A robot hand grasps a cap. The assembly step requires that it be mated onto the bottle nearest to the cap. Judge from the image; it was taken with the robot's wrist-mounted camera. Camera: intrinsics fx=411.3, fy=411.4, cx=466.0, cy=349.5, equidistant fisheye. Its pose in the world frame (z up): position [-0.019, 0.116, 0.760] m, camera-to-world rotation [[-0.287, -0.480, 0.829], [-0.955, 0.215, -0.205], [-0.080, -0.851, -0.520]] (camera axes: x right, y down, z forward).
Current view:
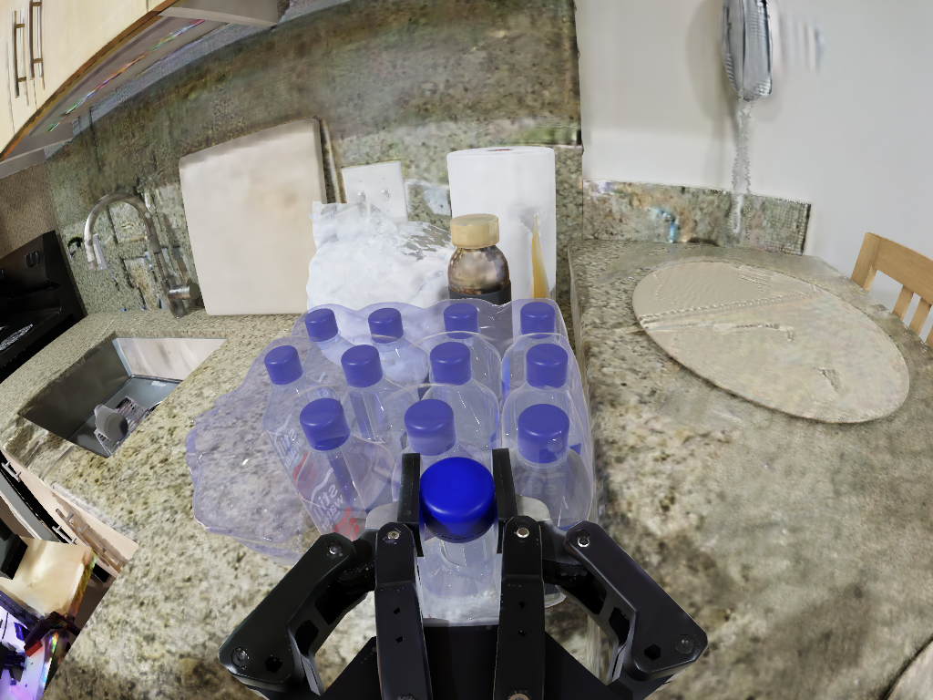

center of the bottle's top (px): [465, 523]
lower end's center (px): [459, 511]
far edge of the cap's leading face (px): [455, 482]
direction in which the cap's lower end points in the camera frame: [0.06, 0.80, 0.60]
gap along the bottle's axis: 0.9 cm
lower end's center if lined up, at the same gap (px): [463, 511]
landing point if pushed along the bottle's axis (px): [461, 524]
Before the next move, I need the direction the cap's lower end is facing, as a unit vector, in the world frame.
[0.10, -0.01, -1.00]
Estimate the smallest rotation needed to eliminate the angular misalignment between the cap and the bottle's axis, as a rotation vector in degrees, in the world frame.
[1, 6, 0]
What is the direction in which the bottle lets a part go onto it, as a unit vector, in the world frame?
[0.00, 0.00, -1.00]
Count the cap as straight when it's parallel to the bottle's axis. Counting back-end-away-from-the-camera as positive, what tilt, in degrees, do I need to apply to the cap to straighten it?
6 degrees
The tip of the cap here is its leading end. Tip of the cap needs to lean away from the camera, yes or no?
No
